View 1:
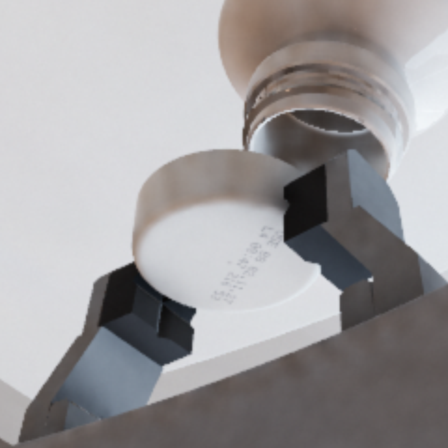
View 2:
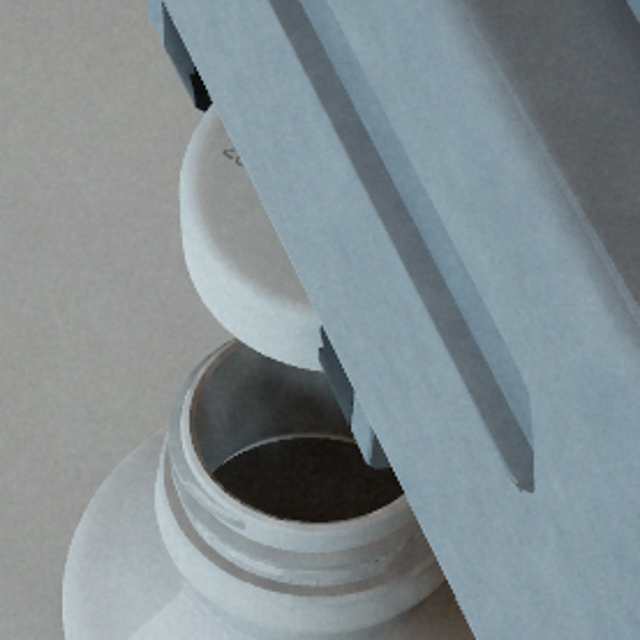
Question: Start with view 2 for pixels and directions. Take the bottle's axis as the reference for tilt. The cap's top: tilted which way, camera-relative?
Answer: Toward the camera.
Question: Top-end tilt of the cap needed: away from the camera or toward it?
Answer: The top end needs tilting 12.6° away from the camera.
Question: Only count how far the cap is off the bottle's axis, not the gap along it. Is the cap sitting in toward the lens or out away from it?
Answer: out
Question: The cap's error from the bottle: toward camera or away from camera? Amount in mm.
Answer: Away from camera, 16 mm.
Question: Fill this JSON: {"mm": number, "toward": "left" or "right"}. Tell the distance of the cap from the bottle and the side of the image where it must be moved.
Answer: {"mm": 2, "toward": "left"}
